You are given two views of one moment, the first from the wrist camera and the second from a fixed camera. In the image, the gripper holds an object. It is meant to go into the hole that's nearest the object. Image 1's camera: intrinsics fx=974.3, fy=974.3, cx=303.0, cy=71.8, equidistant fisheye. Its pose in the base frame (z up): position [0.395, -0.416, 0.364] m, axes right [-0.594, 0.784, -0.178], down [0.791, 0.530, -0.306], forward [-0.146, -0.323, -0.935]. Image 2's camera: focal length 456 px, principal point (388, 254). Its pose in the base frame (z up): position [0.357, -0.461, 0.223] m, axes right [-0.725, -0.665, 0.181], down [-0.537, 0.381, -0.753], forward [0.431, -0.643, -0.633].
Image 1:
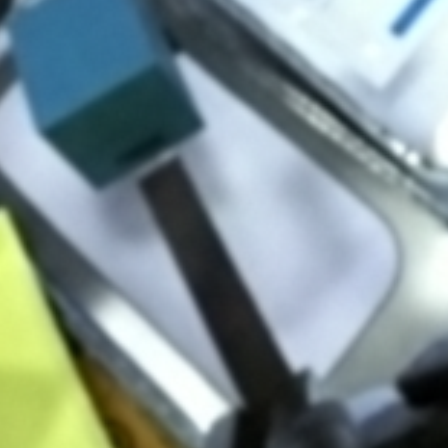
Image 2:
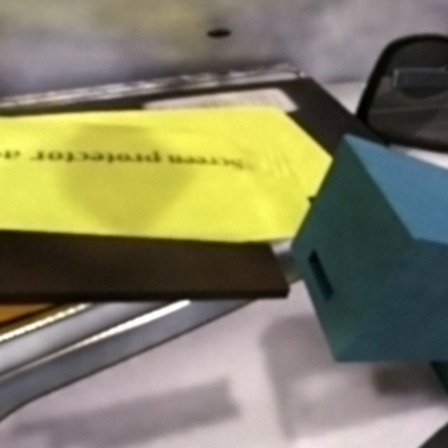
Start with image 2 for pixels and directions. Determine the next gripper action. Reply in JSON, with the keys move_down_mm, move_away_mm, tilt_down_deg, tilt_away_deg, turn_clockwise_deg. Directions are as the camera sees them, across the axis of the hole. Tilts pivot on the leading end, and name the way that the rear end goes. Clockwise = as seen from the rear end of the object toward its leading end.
{"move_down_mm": 0.1, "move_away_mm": 3.8, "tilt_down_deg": -6, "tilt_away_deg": -2, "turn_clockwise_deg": -2}
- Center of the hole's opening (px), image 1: (139, 150)
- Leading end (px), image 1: (158, 168)
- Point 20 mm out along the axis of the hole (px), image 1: (167, 218)
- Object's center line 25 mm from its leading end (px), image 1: (205, 261)
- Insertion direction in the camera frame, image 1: [-0.39, -0.66, 0.65]
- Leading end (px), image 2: (280, 270)
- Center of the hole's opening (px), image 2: (320, 275)
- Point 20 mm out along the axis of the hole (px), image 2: (204, 262)
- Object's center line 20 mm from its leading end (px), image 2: (137, 268)
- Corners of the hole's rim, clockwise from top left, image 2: (314, 248), (333, 292), (326, 305), (307, 260)
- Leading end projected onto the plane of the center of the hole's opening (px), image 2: (330, 276)
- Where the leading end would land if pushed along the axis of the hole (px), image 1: (145, 137)
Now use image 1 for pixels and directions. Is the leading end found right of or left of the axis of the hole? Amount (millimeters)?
2.2 mm right
